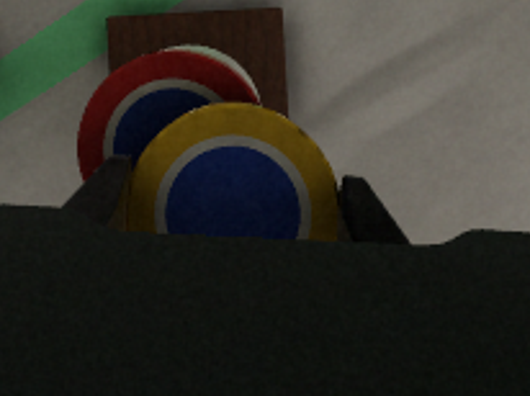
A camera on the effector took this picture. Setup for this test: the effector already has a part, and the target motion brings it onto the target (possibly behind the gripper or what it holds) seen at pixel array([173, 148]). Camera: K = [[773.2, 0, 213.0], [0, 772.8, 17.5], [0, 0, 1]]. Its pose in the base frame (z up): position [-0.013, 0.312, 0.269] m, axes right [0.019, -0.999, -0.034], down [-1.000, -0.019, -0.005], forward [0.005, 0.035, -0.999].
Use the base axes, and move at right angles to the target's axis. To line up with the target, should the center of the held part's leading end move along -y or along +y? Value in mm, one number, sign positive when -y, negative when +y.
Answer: -13
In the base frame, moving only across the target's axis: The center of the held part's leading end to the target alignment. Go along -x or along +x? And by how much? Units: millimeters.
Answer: +x, 10 mm
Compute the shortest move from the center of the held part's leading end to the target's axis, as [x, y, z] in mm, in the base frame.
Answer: [9.9, 12.5, 0.0]
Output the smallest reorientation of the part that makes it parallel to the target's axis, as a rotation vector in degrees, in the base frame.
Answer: [-1, -4, 0]
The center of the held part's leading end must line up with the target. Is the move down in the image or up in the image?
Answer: Up
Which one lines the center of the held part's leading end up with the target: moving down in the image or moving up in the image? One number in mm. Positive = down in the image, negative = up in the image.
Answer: -10
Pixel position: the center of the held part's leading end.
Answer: [232, 202]
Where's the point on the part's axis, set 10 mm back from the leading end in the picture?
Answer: [232, 211]
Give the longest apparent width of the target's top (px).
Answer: 196 px
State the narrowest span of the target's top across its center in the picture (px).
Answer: 191 px
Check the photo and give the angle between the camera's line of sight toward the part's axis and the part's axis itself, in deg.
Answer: 9 deg
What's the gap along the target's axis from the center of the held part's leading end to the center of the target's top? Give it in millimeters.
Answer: Unclear from nearly end-on: probably 0 to 14 mm. A look from the side would settle it.
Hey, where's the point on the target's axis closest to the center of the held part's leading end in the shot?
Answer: [171, 151]
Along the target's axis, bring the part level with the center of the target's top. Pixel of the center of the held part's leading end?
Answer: [232, 198]
